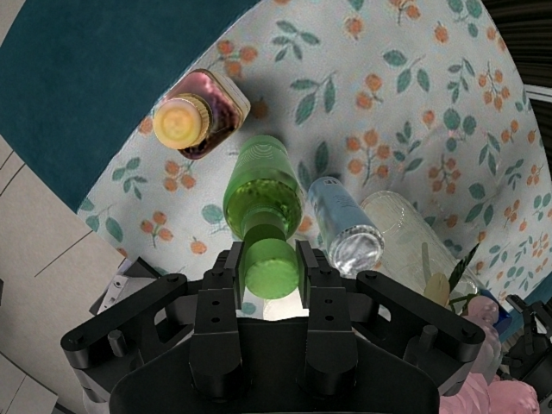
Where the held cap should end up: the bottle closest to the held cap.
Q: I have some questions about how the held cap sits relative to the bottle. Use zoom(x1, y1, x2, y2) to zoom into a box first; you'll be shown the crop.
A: zoom(230, 200, 330, 300)
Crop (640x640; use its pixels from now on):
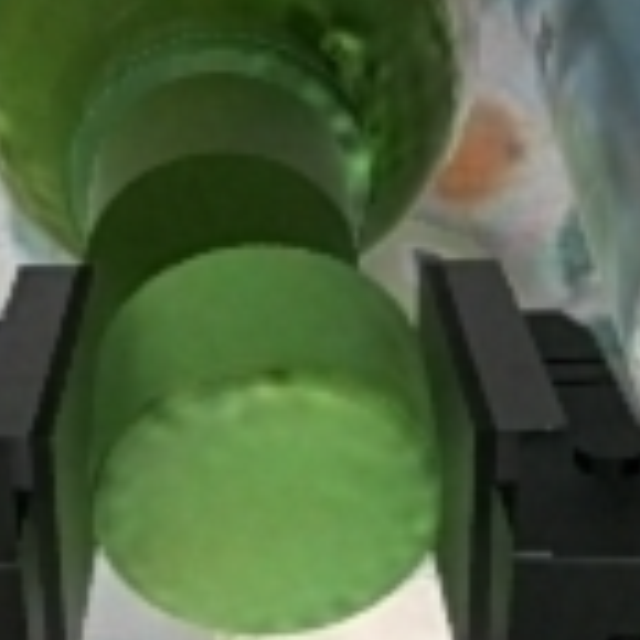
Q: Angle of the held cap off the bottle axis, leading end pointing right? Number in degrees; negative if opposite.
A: -1
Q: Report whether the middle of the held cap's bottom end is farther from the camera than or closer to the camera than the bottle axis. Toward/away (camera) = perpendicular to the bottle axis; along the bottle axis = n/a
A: farther
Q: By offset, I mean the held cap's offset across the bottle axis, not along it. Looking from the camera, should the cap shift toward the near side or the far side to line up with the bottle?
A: Near side
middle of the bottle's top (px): (221, 274)
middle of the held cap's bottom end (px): (259, 385)
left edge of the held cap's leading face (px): (93, 391)
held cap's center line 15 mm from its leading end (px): (267, 492)
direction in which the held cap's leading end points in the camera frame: [-0.06, -0.42, 0.91]
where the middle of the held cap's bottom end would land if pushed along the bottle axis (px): (254, 295)
